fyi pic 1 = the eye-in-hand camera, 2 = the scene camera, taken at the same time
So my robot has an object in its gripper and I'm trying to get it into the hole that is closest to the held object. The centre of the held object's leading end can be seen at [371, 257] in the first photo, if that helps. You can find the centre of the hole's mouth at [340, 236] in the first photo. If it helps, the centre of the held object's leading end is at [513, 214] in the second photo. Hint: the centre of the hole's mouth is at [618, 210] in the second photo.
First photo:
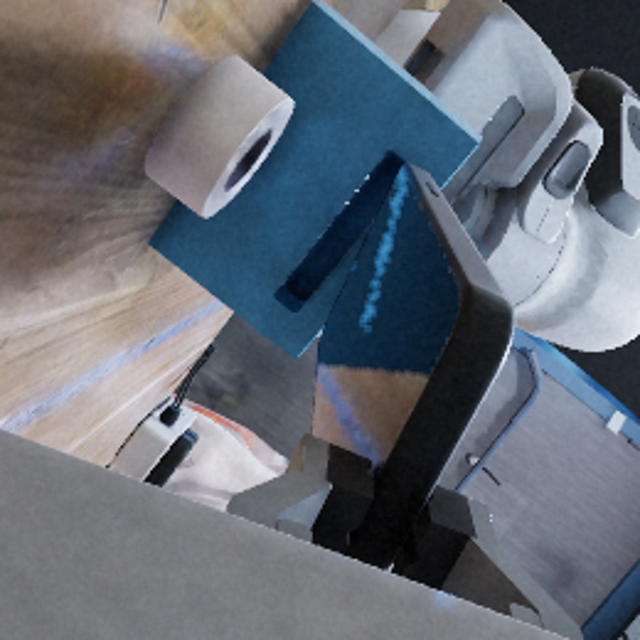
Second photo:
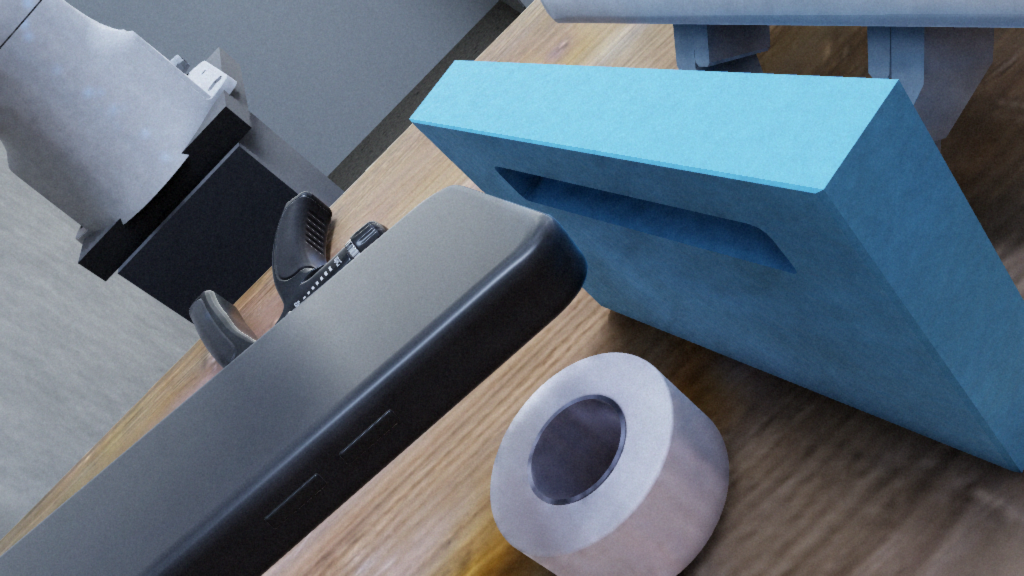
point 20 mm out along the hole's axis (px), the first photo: [328, 250]
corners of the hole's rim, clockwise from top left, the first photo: [389, 148], [415, 170], [296, 315], [272, 296]
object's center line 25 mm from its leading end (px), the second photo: [416, 298]
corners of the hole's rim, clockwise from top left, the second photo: [490, 164], [762, 227], [800, 275], [525, 199]
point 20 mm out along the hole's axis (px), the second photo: [561, 290]
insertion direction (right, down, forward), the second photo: [0.58, -0.80, 0.15]
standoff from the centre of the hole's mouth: 14.0 mm
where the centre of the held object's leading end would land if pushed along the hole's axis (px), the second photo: [555, 159]
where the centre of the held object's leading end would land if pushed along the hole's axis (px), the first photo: [377, 247]
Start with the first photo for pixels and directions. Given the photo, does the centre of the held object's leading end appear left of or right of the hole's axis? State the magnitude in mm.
16.0 mm right
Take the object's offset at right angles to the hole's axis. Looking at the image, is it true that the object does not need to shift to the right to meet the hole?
Yes
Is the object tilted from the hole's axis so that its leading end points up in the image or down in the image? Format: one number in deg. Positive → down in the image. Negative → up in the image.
2
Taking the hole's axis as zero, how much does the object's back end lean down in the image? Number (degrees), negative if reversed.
-2
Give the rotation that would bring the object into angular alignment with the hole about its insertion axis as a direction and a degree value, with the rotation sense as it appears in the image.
clockwise 13 deg
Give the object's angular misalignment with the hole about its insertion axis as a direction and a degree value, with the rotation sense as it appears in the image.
anticlockwise 13 deg
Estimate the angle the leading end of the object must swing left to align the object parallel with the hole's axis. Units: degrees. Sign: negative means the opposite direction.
-13
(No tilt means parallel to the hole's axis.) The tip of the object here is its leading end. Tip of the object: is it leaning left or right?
Left.
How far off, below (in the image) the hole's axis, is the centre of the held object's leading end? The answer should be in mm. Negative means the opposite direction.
4.0
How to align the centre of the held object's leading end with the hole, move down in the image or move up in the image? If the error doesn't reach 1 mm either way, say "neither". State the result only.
up
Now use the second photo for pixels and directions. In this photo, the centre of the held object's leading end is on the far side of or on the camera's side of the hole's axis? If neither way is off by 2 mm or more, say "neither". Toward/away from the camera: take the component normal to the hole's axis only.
camera's side
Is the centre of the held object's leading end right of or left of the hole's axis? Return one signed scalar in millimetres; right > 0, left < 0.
-16.3
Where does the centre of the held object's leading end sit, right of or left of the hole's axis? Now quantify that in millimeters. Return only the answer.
16.3 mm left
